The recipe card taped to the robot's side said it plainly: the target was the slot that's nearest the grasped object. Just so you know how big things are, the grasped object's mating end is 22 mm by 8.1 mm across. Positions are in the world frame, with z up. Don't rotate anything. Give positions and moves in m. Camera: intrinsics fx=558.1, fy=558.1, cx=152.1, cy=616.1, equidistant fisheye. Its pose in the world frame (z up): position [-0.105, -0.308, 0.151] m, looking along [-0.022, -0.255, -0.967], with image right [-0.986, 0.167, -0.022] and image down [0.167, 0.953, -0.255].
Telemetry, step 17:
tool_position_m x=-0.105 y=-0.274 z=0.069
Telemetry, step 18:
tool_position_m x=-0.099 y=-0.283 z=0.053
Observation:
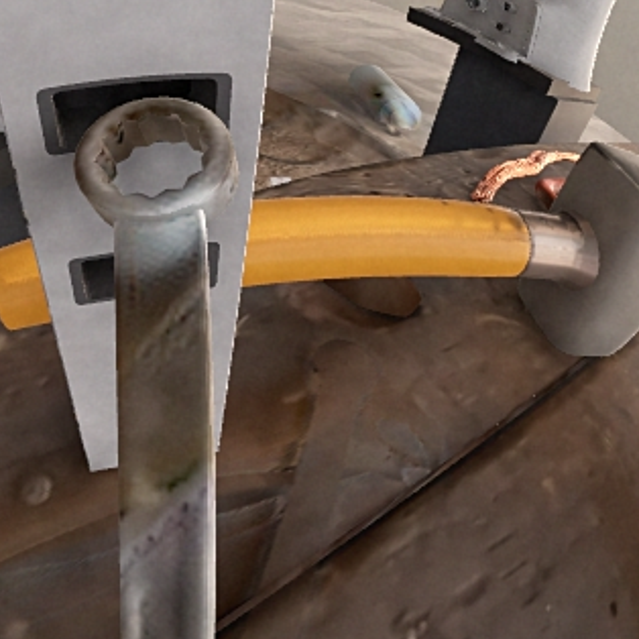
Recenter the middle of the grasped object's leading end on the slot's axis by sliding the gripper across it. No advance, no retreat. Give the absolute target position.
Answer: x=-0.097 y=-0.283 z=0.051
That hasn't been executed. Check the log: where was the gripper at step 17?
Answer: x=-0.105 y=-0.274 z=0.069
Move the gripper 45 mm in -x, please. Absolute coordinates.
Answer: x=-0.144 y=-0.283 z=0.053
